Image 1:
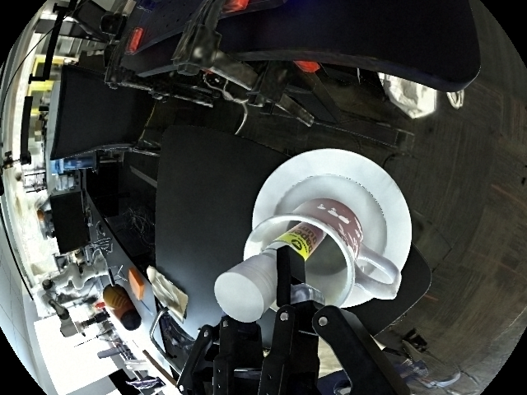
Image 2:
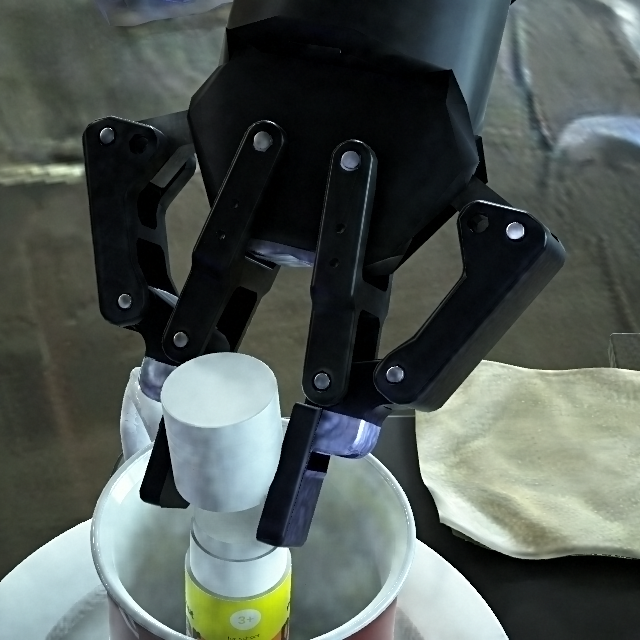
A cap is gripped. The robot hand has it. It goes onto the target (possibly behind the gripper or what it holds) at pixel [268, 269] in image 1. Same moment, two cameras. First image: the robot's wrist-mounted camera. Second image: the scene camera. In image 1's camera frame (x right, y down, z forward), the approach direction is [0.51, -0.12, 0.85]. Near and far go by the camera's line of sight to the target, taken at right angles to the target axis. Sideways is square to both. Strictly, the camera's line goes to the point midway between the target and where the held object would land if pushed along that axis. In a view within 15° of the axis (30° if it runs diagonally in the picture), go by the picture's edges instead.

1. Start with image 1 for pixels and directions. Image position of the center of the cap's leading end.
(263, 277)
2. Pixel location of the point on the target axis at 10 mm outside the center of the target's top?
(261, 275)
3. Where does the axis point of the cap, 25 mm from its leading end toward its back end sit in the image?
(242, 294)
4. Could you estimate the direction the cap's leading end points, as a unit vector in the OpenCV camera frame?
[0.44, -0.05, 0.90]
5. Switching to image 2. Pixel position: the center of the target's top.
(238, 509)
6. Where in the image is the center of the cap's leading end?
(230, 472)
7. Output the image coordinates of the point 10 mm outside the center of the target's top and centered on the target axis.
(239, 483)
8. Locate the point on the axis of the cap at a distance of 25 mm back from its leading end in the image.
(220, 402)
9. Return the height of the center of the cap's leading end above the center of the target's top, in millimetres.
12 mm
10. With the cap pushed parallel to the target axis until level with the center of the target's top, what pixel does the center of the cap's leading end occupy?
(230, 503)
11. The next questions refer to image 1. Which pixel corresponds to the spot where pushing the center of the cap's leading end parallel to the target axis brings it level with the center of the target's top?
(272, 269)
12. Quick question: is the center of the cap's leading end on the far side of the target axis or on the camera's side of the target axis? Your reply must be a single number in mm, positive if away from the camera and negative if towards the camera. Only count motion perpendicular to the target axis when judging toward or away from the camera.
-3
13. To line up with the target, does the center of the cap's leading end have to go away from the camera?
yes
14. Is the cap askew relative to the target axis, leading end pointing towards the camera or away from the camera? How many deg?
away, 6°
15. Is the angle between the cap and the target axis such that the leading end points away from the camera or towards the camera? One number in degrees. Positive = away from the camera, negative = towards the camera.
6
